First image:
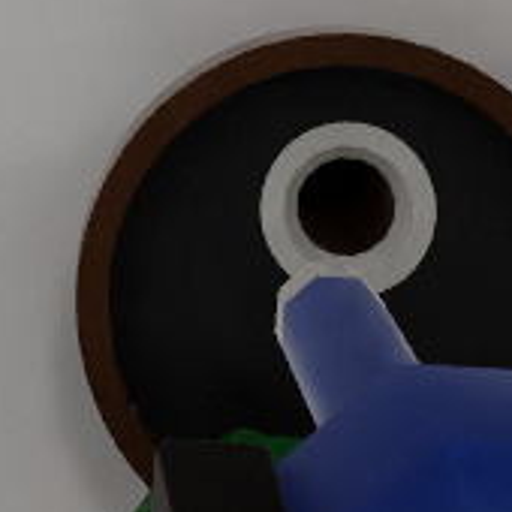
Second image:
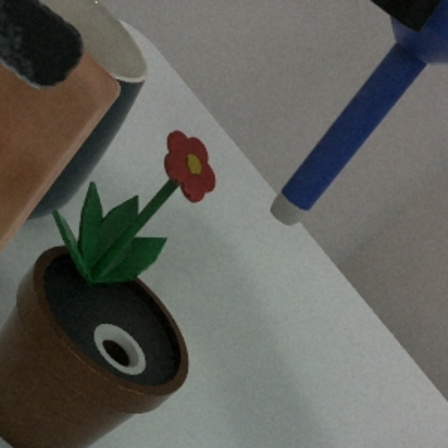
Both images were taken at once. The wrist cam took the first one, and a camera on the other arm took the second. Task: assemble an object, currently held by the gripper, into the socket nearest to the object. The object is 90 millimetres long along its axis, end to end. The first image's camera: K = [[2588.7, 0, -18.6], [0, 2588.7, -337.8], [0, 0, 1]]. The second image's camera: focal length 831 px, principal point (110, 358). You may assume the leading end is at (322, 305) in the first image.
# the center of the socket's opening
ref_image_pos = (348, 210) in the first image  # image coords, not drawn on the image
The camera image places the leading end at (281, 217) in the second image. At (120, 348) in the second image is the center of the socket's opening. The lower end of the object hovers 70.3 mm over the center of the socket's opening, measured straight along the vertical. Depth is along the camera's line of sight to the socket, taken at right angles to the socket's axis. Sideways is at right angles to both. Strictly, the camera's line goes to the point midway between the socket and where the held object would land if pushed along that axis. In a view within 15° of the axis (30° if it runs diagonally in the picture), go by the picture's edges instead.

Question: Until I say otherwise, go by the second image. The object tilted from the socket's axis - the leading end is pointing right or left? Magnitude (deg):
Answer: right, 7 degrees
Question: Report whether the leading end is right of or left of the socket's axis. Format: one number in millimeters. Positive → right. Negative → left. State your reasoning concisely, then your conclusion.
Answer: Leading end at (281, 217), socket at (120, 348)
Gap along the axis ≈ 70.3 mm
Pushed straight in, it lands at (142, 354)
Its miss has a component of 19.8 px right
Scale that way ≈ 2.86 px/mm
Offset = 19.8 / 2.86 = 6.9 mm
=> 6.9
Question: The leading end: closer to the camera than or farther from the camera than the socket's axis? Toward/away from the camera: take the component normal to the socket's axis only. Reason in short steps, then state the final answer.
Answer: Leading end at (281, 217), socket at (120, 348)
Gap along the axis ≈ 70.3 mm
Pushed straight in, it lands at (142, 354)
Its miss has a component of 11.2 px farther from the camera
Scale that way ≈ 1.51 px/mm
Offset = 11.2 / 1.51 = 7.4 mm
=> farther
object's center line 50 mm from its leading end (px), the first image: (423, 498)
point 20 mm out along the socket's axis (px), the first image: (365, 239)
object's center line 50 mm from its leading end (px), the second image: (392, 76)
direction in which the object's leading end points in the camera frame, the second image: [-0.49, 0.67, 0.55]
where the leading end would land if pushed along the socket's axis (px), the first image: (269, 190)
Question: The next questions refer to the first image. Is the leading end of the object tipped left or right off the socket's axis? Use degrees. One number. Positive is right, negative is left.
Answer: -4
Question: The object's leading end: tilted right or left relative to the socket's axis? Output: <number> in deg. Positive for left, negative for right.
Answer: 4
